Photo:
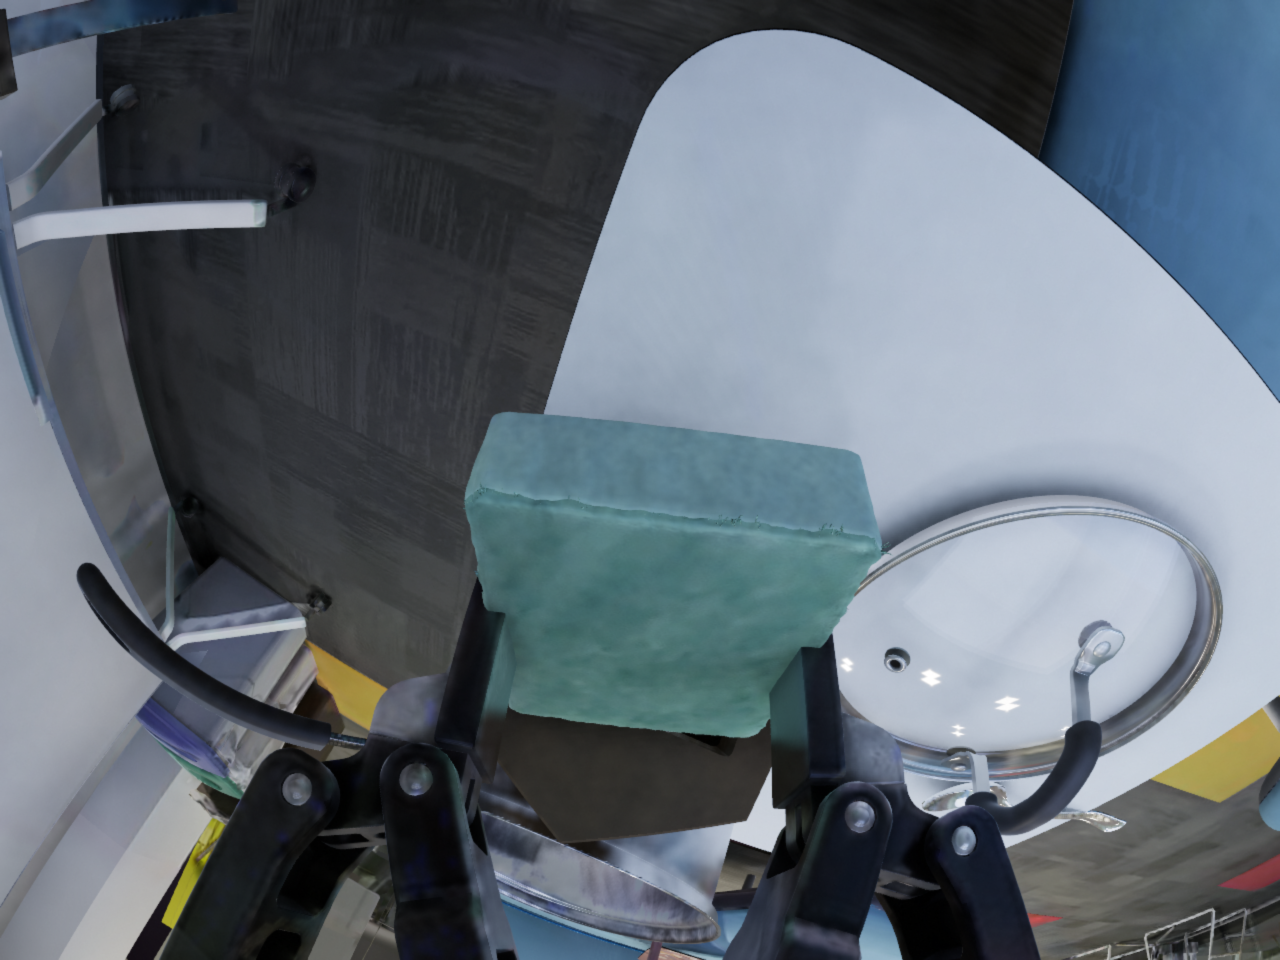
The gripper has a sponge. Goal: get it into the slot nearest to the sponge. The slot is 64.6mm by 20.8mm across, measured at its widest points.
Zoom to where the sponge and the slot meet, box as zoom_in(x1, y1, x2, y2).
zoom_in(260, 190, 1030, 960)
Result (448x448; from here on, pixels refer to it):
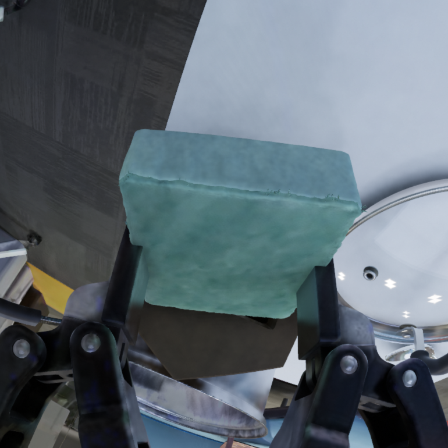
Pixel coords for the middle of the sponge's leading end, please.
(218, 296)
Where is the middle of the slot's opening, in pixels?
(219, 284)
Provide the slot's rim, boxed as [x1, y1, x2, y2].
[150, 239, 286, 328]
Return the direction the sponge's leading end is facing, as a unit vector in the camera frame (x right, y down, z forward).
[-0.09, 0.68, 0.72]
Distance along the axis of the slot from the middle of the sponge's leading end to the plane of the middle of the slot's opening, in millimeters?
Hard to tell from nearly end-on: probably 6 to 24 mm. A look from the side would help.
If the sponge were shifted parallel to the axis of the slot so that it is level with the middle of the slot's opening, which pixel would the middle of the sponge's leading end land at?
(216, 294)
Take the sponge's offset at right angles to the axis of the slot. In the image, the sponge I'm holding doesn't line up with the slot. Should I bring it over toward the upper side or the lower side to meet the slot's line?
upper
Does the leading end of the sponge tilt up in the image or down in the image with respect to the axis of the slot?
Down
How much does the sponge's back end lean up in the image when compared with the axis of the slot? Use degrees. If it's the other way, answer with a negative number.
28
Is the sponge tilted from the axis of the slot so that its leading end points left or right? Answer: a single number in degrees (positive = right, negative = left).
-1
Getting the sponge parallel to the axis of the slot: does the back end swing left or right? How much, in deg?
1° left
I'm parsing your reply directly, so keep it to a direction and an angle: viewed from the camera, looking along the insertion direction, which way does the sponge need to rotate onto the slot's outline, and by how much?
clockwise 18°
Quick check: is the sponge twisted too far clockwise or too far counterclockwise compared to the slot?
counterclockwise
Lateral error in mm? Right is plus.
-1.5 mm
